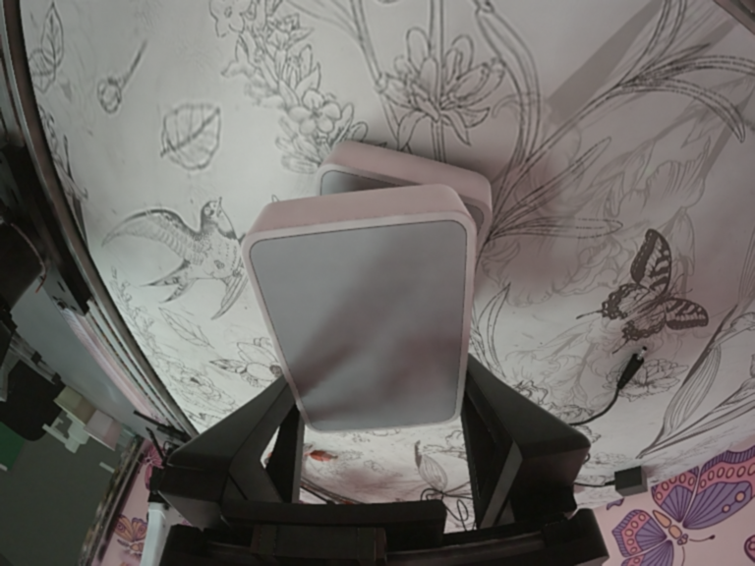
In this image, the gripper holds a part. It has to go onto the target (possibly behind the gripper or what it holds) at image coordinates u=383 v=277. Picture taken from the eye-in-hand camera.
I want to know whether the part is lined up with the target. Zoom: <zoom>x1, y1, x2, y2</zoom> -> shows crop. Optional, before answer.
<zoom>170, 40, 620, 490</zoom>
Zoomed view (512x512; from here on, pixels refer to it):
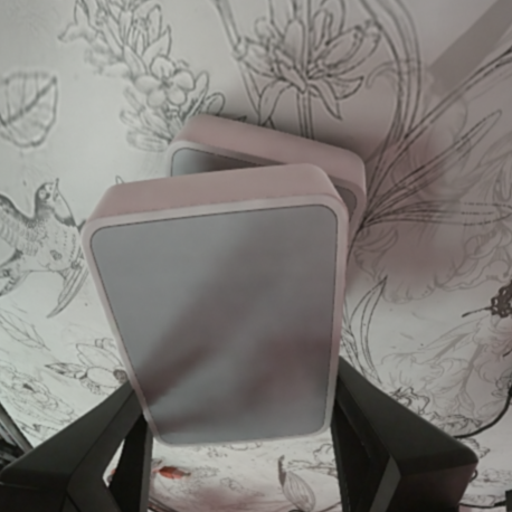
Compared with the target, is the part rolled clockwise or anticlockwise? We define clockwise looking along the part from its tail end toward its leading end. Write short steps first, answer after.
Across its leading end, its midline runs from [133, 316] to [325, 299]
Matched to the target, that would run from [130, 296] to [321, 318]
So it's rolled about 15° anticlockwise
Final answer: anticlockwise
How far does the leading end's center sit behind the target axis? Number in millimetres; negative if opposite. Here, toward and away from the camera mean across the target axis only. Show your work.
Leading end at [228, 308], target at [243, 269]
Gap along the axis ≈ 23.5 mm
Pushed straight on, it lands at [243, 261]
Its miss has a component of 7.7 px toward the viewer
Scale that way ≈ 1.85 px/mm
Offset = 7.7 / 1.85 = 4.2 mm
Final answer: -4.2
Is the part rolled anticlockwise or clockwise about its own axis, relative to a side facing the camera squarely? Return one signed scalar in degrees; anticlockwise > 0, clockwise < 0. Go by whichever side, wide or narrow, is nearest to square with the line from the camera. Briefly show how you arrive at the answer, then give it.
Across its leading end, its midline runs from [133, 316] to [325, 299]
Square to the camera, that would run from [131, 310] to [325, 305]
So it's rolled about 5° anticlockwise
Final answer: 5
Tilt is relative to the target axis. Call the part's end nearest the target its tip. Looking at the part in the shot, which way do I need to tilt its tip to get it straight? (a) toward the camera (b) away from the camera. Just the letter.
a
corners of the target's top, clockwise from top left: [164, 133], [375, 188], [294, 359], [158, 321]
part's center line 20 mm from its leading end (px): [229, 350]
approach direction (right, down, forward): [0.22, -0.70, 0.68]
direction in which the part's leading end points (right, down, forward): [-0.03, -0.57, 0.82]
